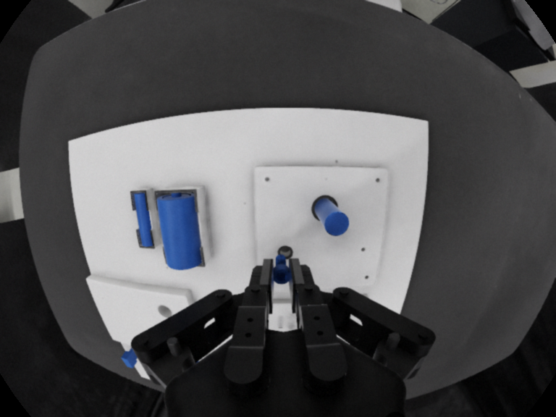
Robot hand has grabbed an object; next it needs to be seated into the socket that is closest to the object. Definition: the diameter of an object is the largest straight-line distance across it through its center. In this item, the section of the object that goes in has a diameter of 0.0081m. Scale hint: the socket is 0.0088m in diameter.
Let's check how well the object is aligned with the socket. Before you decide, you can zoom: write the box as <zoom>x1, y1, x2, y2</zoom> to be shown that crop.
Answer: <zoom>240, 220, 340, 320</zoom>
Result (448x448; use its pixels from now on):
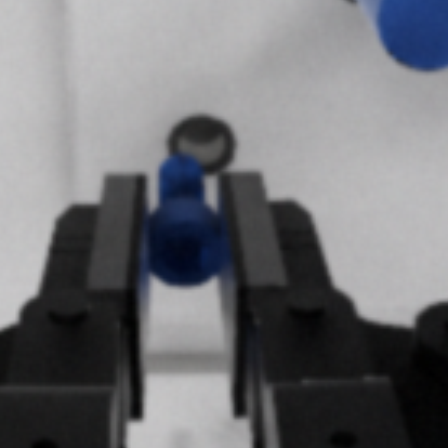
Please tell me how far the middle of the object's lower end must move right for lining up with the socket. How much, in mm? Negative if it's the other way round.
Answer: 4
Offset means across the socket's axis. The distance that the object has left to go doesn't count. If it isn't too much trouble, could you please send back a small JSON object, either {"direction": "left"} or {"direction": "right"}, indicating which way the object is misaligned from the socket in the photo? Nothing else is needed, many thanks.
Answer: {"direction": "left"}
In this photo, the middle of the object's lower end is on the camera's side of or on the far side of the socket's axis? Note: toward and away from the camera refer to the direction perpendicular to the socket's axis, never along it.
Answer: far side
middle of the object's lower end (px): (180,173)
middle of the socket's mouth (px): (201,145)
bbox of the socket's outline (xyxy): [178, 124, 225, 166]
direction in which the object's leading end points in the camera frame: [0.00, -0.24, 0.97]
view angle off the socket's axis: 25 degrees
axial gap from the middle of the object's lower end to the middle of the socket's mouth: 7 mm
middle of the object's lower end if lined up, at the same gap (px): (202,163)
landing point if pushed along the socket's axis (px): (180,156)
